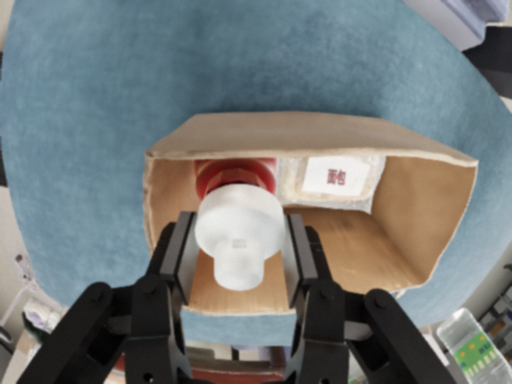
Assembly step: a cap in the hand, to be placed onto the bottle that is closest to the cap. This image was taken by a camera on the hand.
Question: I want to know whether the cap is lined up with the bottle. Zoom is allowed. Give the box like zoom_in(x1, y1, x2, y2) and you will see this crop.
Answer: zoom_in(130, 120, 310, 300)
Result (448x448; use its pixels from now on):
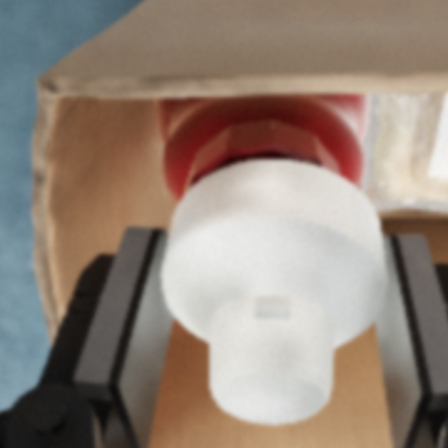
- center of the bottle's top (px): (265, 222)
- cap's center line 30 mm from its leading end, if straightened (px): (282, 343)
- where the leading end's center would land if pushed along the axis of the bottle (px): (275, 223)

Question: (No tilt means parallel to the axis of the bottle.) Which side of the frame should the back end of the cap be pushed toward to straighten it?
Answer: Right

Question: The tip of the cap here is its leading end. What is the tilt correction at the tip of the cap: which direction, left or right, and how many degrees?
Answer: Left, 4°
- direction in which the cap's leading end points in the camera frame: [-0.02, -0.65, 0.76]
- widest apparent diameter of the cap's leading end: 208 px
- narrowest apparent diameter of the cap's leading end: 145 px
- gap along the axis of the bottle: 6.3 mm
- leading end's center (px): (276, 239)

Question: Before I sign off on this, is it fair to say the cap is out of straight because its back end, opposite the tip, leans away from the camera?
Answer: Yes

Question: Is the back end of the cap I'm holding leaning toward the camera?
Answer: No.
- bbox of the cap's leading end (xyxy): [172, 157, 380, 303]

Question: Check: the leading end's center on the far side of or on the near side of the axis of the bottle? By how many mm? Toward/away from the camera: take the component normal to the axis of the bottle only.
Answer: far side, 0.2 mm

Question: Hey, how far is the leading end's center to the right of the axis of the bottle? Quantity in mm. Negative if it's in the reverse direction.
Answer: 2.1

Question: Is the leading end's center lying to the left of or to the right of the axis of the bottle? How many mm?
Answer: right, 2.1 mm
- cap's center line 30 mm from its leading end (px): (271, 371)
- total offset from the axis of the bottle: 2.1 mm
